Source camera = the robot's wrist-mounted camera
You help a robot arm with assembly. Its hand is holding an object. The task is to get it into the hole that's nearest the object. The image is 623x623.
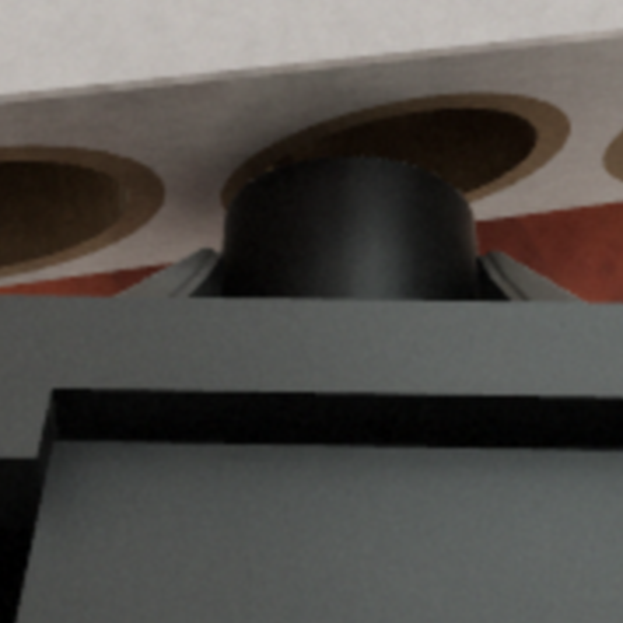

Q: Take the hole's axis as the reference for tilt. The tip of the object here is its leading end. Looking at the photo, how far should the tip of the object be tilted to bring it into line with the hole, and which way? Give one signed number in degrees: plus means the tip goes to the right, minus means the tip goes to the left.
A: -10°
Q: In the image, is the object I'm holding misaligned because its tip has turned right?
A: Yes
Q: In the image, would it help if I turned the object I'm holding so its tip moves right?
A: No
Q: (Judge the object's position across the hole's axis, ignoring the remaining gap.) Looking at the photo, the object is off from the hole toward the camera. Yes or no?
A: Yes
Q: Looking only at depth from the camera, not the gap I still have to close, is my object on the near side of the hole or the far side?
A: It's on the near side.
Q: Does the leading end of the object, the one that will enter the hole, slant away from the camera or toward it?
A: away
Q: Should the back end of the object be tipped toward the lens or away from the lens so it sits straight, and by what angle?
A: Away from the lens, 13°
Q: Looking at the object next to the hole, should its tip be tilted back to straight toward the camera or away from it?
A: Its tip should be tilted back toward the camera.
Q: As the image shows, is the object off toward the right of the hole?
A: No
